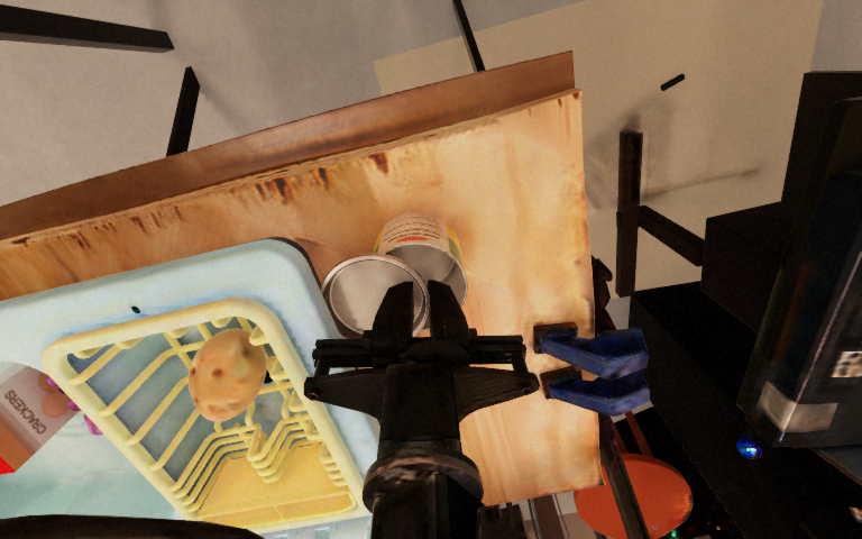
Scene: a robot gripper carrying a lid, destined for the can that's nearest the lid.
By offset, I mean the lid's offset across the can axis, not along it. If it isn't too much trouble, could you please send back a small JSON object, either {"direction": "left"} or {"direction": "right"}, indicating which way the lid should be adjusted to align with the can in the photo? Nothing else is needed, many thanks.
{"direction": "right"}
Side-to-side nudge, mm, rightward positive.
22.6 mm
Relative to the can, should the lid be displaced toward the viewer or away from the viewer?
Toward the viewer
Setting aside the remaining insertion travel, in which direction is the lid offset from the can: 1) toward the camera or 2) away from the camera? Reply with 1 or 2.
2
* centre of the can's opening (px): [416, 289]
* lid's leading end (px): [376, 297]
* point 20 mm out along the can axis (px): [416, 308]
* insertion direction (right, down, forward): [-0.02, -0.46, 0.89]
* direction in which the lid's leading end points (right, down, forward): [-0.02, -0.44, 0.90]
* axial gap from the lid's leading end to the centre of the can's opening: 4.6 mm
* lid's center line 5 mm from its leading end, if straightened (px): [375, 301]
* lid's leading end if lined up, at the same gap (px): [416, 293]
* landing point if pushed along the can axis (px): [377, 293]
